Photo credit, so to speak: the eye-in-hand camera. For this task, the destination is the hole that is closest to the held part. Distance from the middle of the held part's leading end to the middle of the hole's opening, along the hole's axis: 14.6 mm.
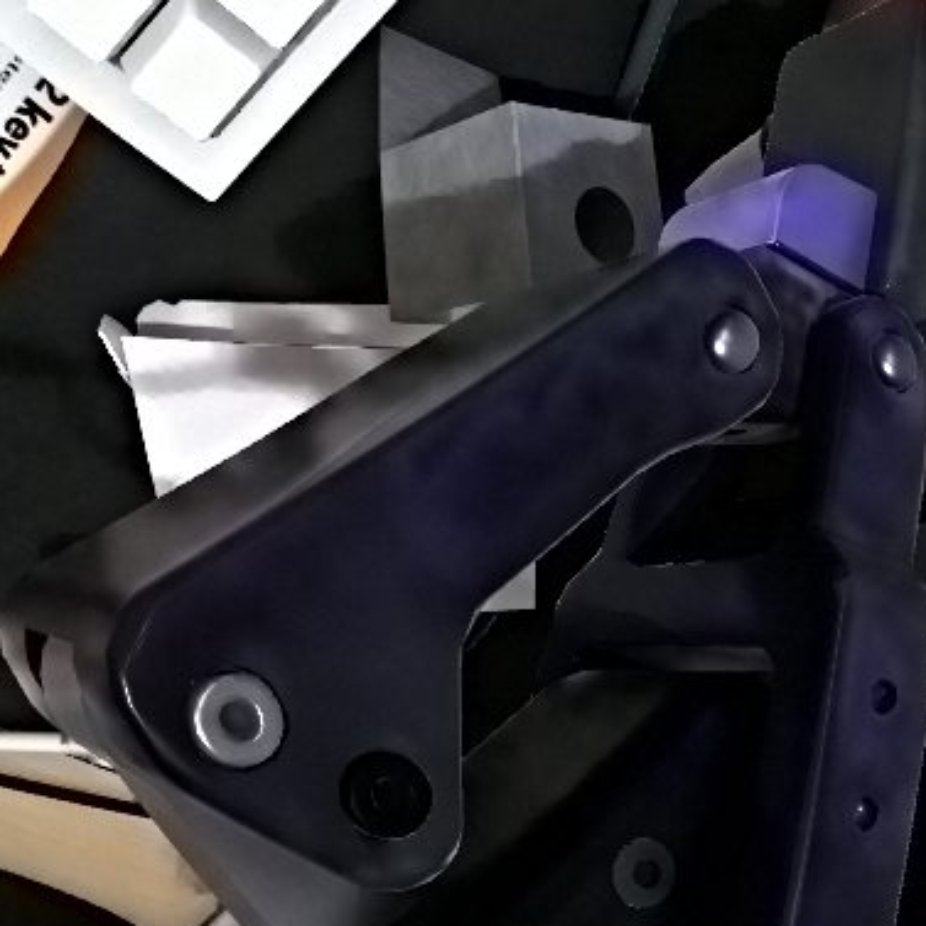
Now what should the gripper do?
Swing the held part's back end 5 deg down in the image, pivoting on its leading end. Shift the held part 0.0024 m toward the camera. Then push it straight in.
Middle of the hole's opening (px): [605, 225]
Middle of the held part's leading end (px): [694, 199]
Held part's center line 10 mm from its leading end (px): [749, 175]
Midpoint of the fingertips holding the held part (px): [912, 68]
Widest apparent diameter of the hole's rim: 80 px
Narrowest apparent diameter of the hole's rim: 57 px
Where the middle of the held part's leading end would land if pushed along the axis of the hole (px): [617, 223]
